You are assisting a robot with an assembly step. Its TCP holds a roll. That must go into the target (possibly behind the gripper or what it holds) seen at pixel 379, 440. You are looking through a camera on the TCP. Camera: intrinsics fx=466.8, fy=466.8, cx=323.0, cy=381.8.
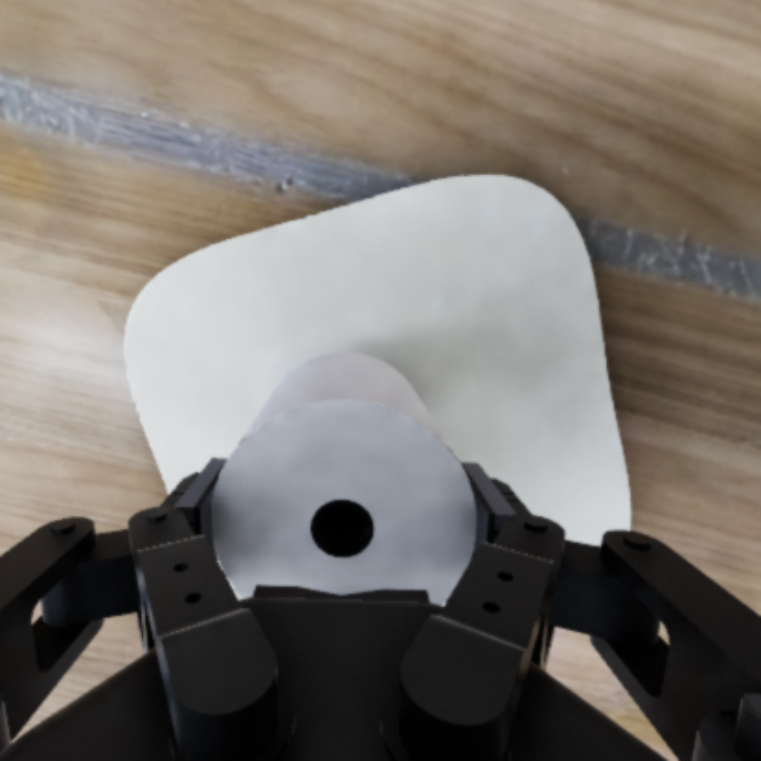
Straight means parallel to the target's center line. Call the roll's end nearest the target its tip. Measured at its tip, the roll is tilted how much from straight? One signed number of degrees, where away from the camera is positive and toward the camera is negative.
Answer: -2°
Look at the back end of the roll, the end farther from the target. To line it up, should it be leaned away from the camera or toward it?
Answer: Toward it
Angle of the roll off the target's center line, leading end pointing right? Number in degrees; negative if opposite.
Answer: 1
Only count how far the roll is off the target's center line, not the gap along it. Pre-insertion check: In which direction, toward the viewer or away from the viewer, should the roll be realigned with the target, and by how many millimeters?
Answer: Away from the viewer, 11.8 mm
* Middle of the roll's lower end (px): (343, 432)
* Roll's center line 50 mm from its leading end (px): (343, 480)
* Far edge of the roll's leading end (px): (355, 506)
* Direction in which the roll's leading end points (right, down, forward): [0.05, -0.21, 0.98]
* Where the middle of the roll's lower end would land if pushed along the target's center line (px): (343, 421)
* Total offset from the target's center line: 19.4 mm
